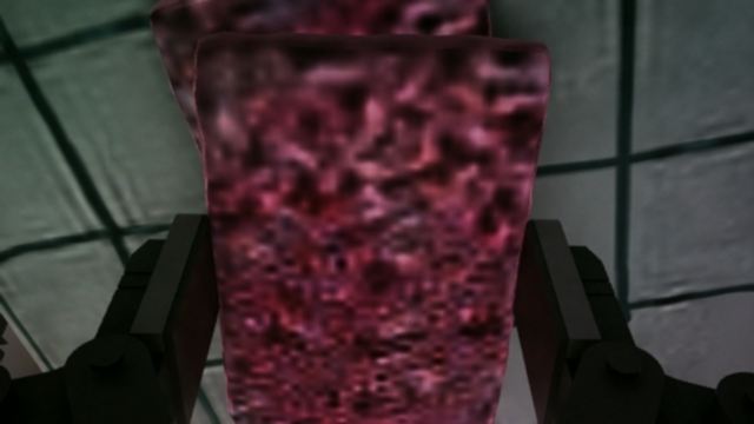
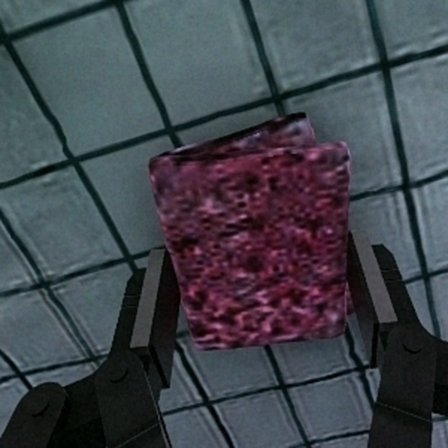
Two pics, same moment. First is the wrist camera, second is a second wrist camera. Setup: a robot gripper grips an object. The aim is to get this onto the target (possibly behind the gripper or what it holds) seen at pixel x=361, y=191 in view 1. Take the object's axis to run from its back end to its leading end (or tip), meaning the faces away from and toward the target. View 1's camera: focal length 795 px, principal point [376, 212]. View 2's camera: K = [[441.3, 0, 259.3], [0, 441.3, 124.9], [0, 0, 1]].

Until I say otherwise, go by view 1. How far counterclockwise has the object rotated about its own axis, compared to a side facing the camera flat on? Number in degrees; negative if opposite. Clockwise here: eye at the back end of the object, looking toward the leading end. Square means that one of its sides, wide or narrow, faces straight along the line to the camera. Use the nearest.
0

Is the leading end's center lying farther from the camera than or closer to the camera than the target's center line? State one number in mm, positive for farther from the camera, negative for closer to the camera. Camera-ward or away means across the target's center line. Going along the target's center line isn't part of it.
+6.3

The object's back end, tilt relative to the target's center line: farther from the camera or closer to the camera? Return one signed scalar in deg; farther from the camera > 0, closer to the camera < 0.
-8

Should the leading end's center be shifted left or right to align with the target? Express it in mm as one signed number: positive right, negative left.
-1.1

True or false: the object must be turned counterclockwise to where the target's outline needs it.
True

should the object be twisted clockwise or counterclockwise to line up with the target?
counterclockwise

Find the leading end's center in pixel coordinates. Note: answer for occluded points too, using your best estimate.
[366, 254]

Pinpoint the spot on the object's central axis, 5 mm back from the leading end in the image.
[366, 268]

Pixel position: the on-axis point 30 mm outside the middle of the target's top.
[361, 296]

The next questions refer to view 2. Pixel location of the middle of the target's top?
[264, 246]

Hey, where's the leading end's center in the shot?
[260, 254]

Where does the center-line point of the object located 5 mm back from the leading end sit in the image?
[261, 266]

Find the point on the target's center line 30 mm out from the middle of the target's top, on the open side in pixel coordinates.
[267, 306]

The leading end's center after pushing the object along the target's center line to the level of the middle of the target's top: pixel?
[259, 233]

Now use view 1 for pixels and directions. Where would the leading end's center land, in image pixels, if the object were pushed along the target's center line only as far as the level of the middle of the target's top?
[366, 214]

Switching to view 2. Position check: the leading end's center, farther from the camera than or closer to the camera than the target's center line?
Closer

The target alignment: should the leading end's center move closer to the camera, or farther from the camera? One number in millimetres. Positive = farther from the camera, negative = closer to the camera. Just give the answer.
+6.2

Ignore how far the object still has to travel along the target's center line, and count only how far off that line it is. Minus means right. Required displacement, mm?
-1.5 mm
